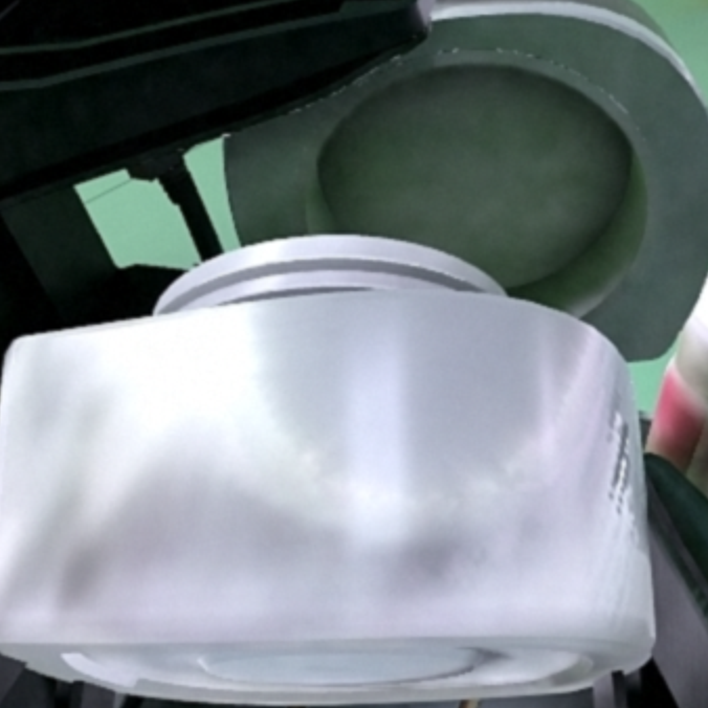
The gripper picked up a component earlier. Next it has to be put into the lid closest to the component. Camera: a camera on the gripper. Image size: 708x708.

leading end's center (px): [334, 338]
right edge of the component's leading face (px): [515, 334]
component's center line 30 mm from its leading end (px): [336, 648]
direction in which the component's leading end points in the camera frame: [0.00, -0.91, 0.41]
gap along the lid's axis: 17 mm
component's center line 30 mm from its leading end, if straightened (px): [296, 605]
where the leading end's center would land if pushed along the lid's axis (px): [348, 234]
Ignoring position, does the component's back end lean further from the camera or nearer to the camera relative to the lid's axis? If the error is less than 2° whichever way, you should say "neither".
further
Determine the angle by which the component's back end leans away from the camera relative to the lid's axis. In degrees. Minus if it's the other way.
20
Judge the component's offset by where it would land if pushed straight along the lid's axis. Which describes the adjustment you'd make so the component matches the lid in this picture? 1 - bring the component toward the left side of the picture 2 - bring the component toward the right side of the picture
2
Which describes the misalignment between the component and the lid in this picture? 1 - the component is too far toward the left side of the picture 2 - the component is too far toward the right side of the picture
1
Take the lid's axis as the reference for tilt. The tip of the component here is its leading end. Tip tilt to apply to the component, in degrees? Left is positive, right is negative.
-5°
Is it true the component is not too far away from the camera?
No
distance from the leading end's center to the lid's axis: 14 mm
